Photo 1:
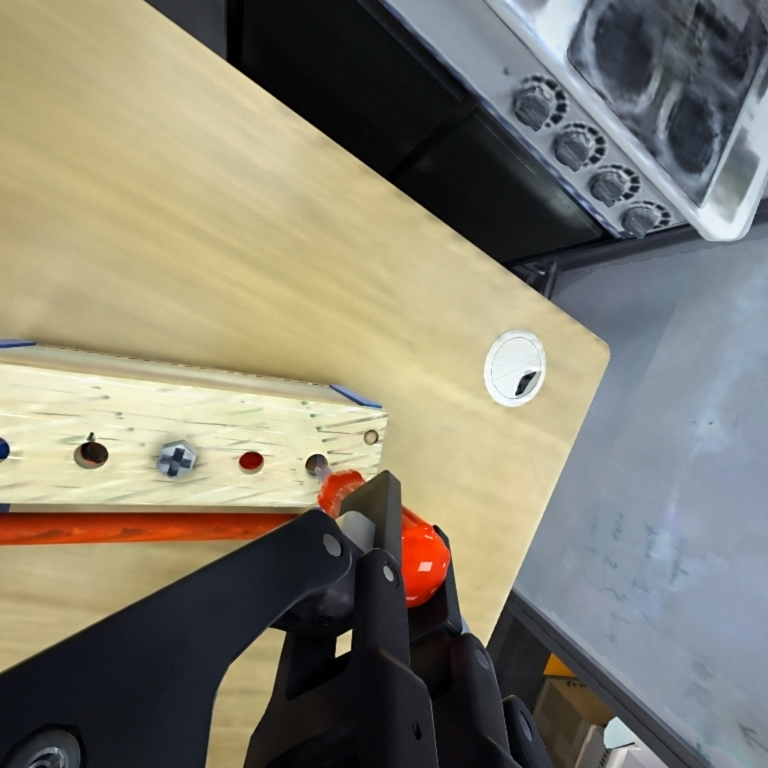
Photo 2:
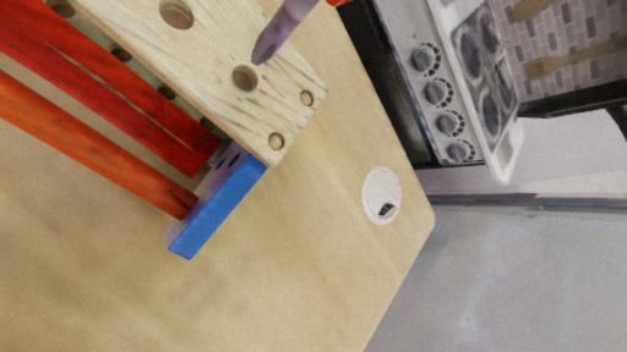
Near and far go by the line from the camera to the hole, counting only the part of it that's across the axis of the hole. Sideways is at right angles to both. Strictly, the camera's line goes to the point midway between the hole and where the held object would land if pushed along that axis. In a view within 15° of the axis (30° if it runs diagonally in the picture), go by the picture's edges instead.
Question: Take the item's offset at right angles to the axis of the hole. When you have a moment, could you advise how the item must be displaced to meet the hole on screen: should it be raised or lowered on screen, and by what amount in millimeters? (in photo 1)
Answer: Lowered, 2.5 mm
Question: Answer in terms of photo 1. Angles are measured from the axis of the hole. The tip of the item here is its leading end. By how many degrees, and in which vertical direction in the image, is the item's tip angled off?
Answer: 8° down
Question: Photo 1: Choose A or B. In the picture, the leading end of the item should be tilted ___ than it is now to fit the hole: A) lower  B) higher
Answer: B
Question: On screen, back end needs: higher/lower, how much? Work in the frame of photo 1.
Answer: Lower, 8°
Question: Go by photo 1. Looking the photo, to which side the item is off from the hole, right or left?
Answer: Left
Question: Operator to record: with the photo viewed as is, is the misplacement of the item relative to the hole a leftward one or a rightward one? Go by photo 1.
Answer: Leftward
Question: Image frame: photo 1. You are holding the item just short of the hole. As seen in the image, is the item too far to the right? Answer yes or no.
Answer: No
